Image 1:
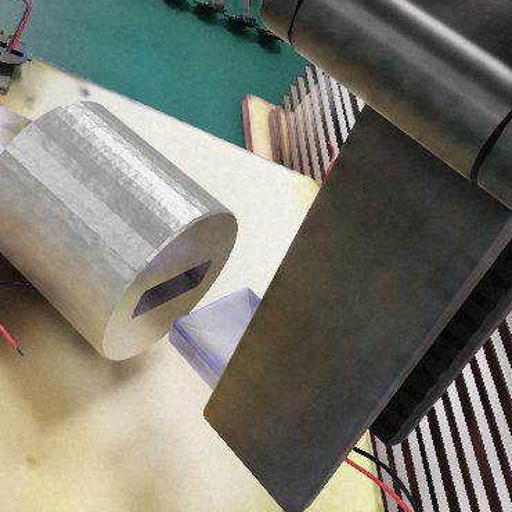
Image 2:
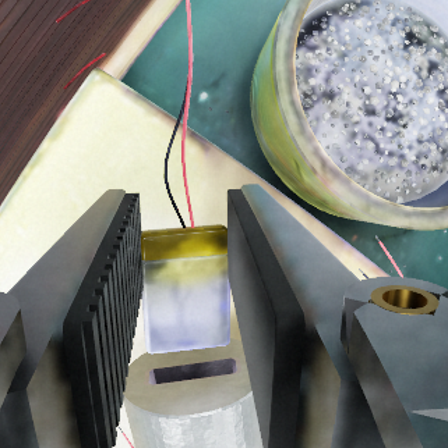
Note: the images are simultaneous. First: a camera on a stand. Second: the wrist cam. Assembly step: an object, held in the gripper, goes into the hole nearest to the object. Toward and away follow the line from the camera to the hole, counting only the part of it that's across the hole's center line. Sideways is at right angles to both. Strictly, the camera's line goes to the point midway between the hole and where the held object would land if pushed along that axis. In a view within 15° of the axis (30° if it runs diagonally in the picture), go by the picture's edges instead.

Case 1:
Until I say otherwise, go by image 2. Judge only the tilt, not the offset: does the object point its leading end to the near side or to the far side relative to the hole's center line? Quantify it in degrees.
Far side, 1 degree
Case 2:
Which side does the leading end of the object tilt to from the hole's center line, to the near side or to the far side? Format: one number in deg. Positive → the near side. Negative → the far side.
-1
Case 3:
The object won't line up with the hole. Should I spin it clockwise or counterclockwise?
Spin it 9° clockwise.
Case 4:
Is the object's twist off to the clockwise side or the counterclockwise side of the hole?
counterclockwise
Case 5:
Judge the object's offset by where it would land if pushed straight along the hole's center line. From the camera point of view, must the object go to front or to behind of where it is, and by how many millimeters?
To behind, 2 mm
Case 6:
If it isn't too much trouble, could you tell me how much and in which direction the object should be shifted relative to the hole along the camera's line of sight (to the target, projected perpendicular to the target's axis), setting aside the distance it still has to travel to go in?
2 mm away from the camera
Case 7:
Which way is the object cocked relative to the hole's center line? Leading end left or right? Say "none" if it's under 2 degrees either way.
Left
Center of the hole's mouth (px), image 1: (173, 288)
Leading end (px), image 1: (207, 310)
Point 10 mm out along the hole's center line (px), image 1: (210, 322)
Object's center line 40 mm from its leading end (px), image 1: (366, 478)
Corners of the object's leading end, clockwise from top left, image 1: (170, 319), (248, 282), (240, 301), (163, 339)
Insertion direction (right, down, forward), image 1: [-0.70, -0.58, 0.42]
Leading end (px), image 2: (187, 345)
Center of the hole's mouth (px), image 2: (192, 371)
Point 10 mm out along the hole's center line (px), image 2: (186, 336)
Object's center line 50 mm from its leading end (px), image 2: (180, 132)
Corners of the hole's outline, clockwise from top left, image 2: (149, 369), (234, 357), (237, 372), (148, 385)
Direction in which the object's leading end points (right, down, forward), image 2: [0.04, 0.94, 0.34]
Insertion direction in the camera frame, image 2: [0.16, 0.93, 0.33]
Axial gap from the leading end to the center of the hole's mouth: 8 mm
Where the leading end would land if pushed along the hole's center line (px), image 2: (192, 374)
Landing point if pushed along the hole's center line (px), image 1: (176, 282)
